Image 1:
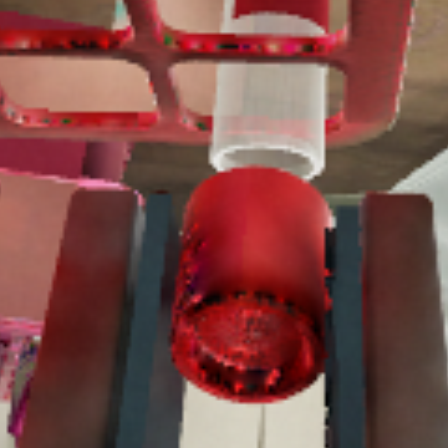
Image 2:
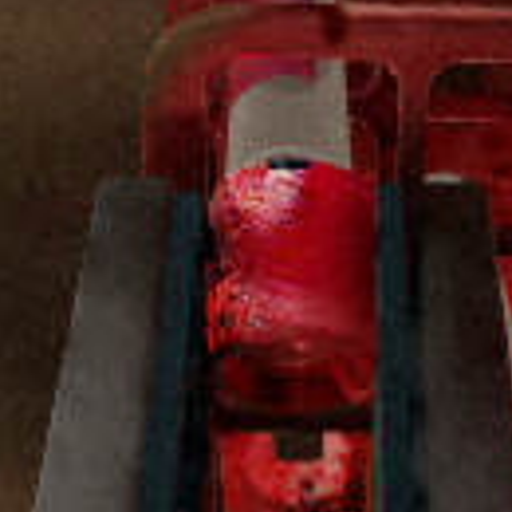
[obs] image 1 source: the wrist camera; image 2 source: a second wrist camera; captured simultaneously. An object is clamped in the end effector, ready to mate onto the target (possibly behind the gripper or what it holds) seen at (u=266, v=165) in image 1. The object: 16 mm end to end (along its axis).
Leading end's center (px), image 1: [258, 219]
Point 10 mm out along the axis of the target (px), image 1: [261, 265]
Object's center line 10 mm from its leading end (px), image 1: [252, 298]
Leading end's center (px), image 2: [296, 206]
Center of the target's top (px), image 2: [288, 202]
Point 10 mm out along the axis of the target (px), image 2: [288, 258]
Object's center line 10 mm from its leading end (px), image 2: [294, 308]
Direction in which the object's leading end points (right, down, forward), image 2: [-0.04, -0.86, 0.51]
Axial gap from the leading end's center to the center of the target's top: 0.0049 m
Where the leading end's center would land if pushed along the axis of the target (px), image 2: [296, 180]
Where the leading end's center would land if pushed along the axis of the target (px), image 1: [260, 173]

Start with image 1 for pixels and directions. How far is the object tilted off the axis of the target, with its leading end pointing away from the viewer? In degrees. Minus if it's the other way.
28

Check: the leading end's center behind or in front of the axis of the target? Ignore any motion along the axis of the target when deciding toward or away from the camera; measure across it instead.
Behind

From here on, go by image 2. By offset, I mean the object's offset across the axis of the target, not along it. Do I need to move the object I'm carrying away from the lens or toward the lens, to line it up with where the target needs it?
I need to move it away from the lens.

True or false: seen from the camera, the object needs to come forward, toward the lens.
False
